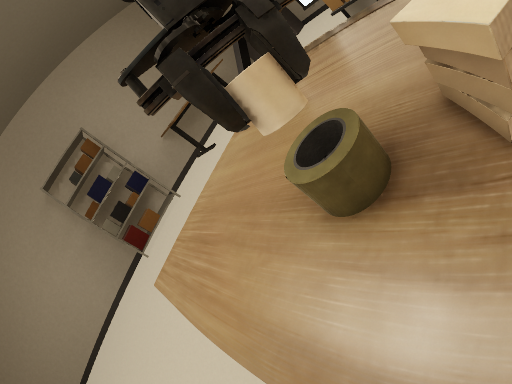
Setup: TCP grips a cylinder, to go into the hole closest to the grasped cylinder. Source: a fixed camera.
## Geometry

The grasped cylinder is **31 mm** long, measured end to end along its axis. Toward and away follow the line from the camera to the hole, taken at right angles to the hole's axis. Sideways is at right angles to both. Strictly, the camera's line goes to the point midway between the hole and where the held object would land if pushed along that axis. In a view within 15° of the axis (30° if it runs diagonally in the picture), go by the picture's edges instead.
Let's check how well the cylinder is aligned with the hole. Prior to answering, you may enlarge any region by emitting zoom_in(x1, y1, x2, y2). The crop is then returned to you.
zoom_in(220, 20, 420, 220)
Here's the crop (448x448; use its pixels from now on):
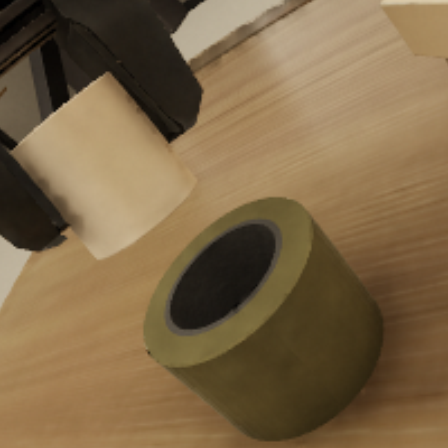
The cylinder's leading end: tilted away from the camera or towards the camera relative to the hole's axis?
Towards
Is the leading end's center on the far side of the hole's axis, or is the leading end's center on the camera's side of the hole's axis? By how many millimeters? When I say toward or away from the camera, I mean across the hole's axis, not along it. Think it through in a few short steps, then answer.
Leading end at (146,218), hole at (220,274)
Gap along the axis ≈ 23.0 mm
Pushed straight in, it lands at (211,280)
Its miss has a component of 2.6 px away from the camera
Scale that way ≈ 1.99 px/mm
Offset = 2.6 / 1.99 = 1.3 mm
=> 1.3 mm to the far side
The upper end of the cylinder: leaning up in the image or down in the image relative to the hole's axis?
Up
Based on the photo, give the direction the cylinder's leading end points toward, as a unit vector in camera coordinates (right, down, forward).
[0.64, 0.69, 0.33]
